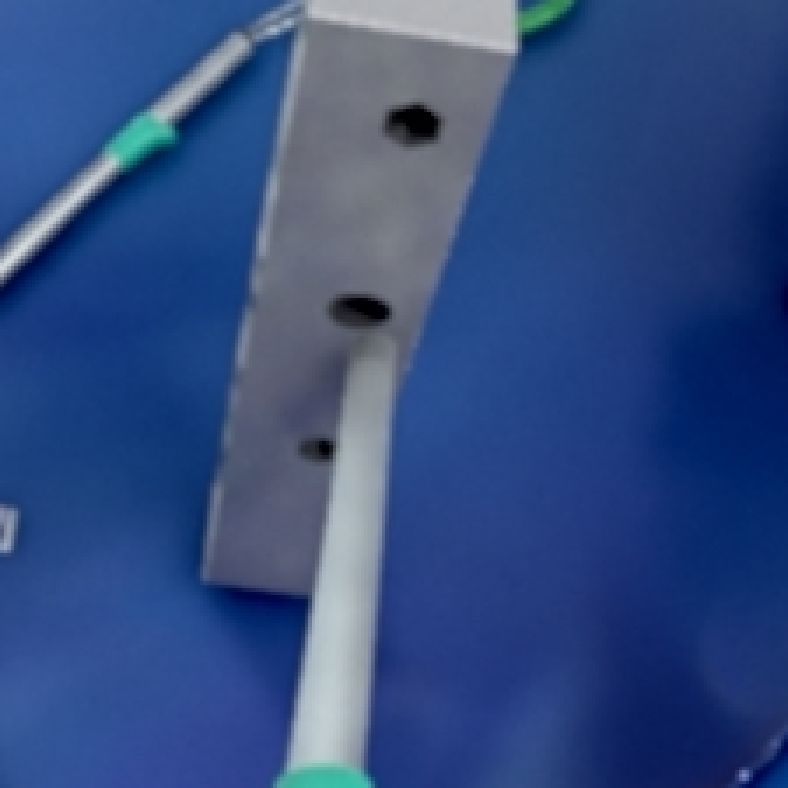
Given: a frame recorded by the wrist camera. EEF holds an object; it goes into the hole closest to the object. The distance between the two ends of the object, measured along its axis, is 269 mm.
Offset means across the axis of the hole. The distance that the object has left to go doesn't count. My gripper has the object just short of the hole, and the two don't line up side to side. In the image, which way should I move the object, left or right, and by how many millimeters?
Left, 3.0 mm
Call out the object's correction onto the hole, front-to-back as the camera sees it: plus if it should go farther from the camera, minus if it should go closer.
-1.8 mm
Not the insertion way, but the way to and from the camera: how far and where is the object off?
1.8 mm too far from the camera
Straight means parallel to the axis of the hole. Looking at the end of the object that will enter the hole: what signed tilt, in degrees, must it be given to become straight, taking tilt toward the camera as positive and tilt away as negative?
24°
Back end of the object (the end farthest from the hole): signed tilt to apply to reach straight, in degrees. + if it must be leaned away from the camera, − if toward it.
24°
